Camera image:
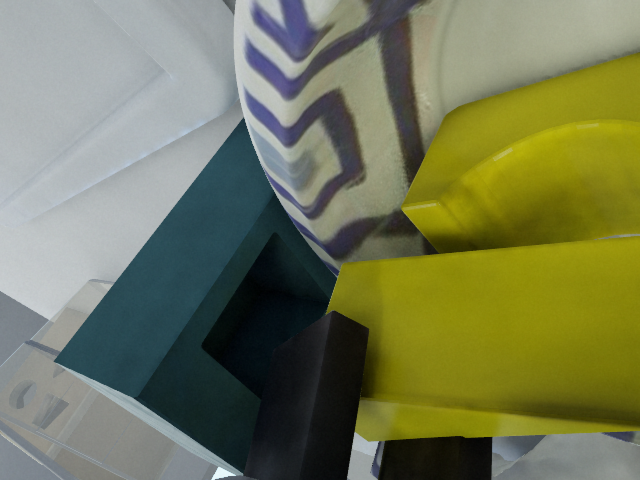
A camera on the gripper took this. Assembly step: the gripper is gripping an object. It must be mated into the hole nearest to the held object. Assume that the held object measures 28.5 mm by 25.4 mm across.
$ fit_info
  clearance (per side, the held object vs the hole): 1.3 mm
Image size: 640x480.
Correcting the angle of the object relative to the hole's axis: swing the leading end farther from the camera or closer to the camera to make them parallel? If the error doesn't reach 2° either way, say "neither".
neither
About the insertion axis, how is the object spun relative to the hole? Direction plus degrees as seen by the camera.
CCW 4°
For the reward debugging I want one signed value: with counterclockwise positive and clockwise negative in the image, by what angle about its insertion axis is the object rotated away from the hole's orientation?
4°
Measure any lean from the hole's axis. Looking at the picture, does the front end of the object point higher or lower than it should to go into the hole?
lower
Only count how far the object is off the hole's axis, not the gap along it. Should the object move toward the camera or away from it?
toward
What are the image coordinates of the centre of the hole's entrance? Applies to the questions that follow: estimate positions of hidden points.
(273,320)
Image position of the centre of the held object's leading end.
(353,352)
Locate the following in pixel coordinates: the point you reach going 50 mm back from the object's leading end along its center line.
(626,360)
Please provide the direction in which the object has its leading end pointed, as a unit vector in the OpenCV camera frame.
[-0.79, 0.10, 0.60]
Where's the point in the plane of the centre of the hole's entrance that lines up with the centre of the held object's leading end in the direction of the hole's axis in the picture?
(277,334)
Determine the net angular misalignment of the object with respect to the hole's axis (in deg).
10°
